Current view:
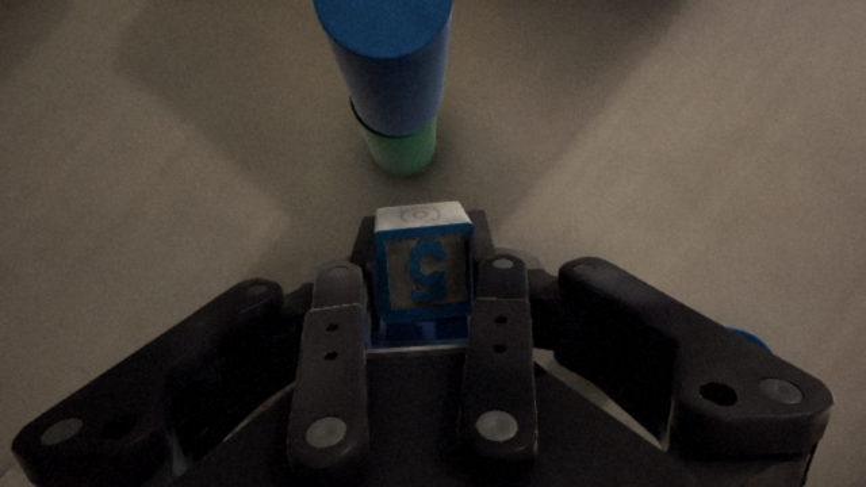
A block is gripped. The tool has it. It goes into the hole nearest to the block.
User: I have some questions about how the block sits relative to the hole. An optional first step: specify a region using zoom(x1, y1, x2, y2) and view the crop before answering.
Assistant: zoom(300, 190, 530, 420)
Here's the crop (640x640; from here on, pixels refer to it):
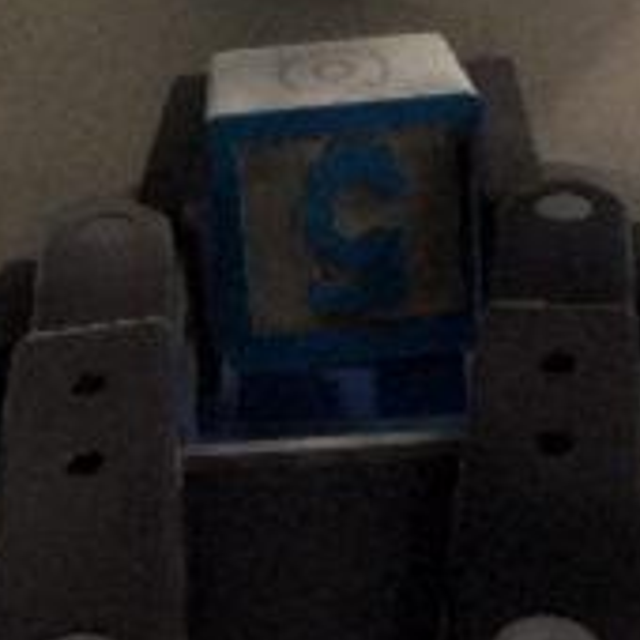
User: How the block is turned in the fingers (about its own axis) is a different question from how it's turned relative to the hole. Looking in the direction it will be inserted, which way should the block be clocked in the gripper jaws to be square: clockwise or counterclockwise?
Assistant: Clockwise
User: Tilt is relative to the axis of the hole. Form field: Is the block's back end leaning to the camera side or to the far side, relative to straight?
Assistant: The back end leans 13° to the far side.
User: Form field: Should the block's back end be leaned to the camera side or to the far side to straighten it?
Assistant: The back end should be leaned 13° to the camera side.
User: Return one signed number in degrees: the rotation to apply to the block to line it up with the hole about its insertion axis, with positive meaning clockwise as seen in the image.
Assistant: 4
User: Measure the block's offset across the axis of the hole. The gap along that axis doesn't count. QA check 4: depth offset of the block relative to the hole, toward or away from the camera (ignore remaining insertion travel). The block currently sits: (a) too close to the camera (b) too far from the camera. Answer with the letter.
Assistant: a
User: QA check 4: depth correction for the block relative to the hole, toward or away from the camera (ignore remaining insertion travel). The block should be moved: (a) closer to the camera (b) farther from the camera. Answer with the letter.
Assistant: b
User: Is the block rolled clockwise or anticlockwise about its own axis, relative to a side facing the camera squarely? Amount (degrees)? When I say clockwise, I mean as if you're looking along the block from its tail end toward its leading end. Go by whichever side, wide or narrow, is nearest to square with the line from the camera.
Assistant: 2° anticlockwise
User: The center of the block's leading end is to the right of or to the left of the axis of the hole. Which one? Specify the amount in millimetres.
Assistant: 0 mm
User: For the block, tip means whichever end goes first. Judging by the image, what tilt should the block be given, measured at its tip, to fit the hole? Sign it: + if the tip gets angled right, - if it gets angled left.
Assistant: -3°
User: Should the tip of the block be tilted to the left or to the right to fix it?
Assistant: The tip should be tilted to the left.
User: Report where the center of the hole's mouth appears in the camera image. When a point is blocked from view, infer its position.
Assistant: (350, 334)
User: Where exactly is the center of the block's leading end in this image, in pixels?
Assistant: (352, 309)
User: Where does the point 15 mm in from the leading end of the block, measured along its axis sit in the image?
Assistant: (342, 191)
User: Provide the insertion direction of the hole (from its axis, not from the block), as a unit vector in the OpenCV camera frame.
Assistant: [0.02, 0.87, 0.50]
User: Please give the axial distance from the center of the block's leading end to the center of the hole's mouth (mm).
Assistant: 6
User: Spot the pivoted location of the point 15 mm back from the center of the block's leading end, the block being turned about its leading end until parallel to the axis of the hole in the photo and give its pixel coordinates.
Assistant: (349, 203)
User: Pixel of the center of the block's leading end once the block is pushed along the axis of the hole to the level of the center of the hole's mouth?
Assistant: (353, 346)
